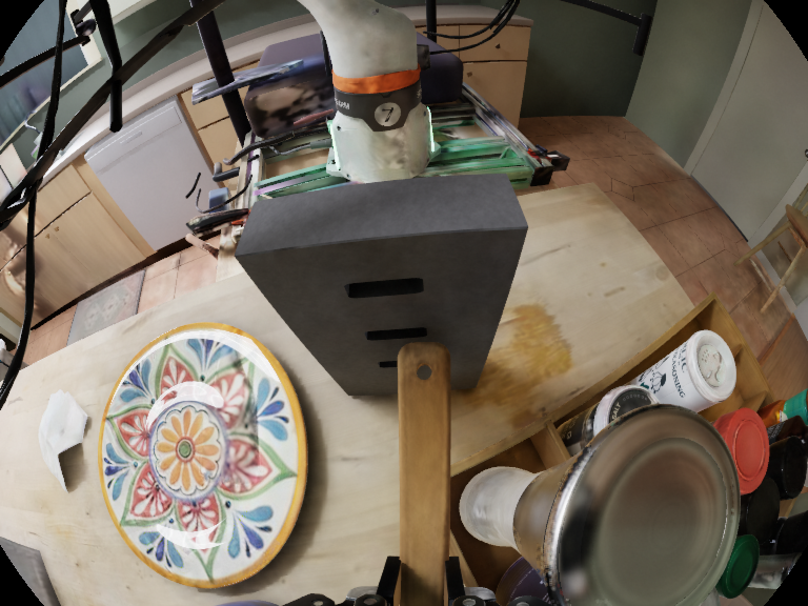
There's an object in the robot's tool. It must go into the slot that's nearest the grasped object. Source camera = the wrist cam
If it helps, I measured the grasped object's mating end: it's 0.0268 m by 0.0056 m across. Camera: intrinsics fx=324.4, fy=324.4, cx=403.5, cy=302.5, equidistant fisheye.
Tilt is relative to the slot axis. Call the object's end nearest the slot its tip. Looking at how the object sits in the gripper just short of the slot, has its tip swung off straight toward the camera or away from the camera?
Its tip has swung 8° toward the camera.
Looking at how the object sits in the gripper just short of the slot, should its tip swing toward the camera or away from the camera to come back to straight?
Its tip should swing 8° away from the camera.
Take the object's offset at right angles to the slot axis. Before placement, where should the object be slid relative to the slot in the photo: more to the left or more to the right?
It should be slid more to the left.
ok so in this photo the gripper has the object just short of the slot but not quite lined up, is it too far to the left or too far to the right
too far to the right
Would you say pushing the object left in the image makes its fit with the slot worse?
No
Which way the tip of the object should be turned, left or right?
It should be turned to the left.
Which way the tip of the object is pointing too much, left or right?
It points too much to the right.
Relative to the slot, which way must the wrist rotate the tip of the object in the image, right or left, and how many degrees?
Left, 3 degrees
